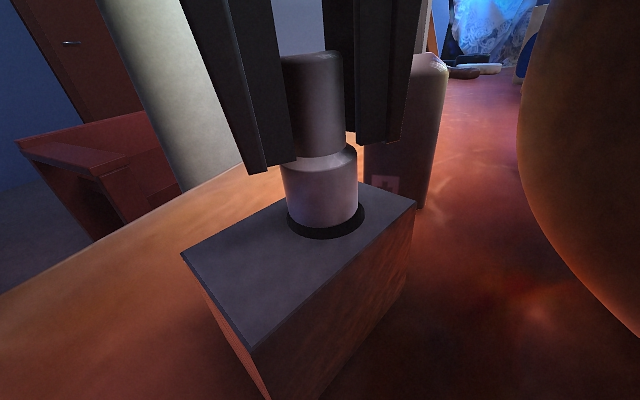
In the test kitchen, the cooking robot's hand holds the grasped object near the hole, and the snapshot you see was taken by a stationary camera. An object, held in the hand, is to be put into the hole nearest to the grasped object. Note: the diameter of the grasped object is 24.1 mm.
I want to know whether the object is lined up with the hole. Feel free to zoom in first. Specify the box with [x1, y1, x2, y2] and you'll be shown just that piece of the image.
[190, 0, 510, 320]
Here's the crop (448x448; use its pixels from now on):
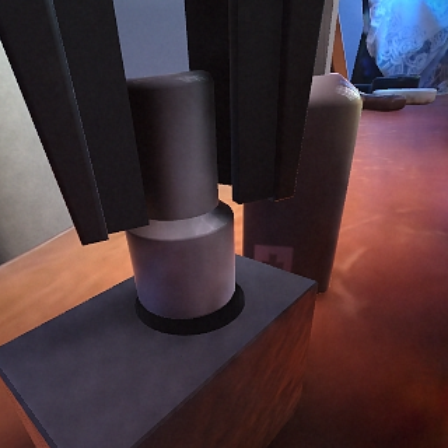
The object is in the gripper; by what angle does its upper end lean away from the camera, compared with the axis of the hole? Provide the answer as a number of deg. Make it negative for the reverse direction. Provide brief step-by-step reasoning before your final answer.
Bottom at (186, 290)
30 mm back along its center line: (173, 167)
If it were straight, that would be at (175, 167)
The difference has a component of 0.0 px away from the camera
At about 1.19 px/mm, that's 0.0 / 1.19 = 0.0 mm
Its upper end leans asin(0.0 / 30) = 0° that way
Answer: 0
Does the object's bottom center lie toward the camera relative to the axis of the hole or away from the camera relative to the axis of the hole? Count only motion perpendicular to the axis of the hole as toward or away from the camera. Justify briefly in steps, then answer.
Bottom at (186, 290), hole at (189, 298)
Gap along the axis ≈ 1.4 mm
Pushed straight in, it lands at (186, 294)
Its miss has a component of 3.9 px away from the camera
Scale that way ≈ 2.28 px/mm
Offset = 3.9 / 2.28 = 1.7 mm
Answer: away
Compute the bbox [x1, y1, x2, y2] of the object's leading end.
[138, 266, 234, 320]
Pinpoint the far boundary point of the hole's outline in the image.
(186, 270)
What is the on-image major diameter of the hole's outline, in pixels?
111 px
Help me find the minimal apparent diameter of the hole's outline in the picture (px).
64 px
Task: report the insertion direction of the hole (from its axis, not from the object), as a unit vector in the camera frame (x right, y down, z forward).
[0.09, 0.84, 0.53]
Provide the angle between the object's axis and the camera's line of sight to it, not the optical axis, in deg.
56°
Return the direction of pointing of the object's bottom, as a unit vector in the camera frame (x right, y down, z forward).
[0.10, 0.84, 0.53]
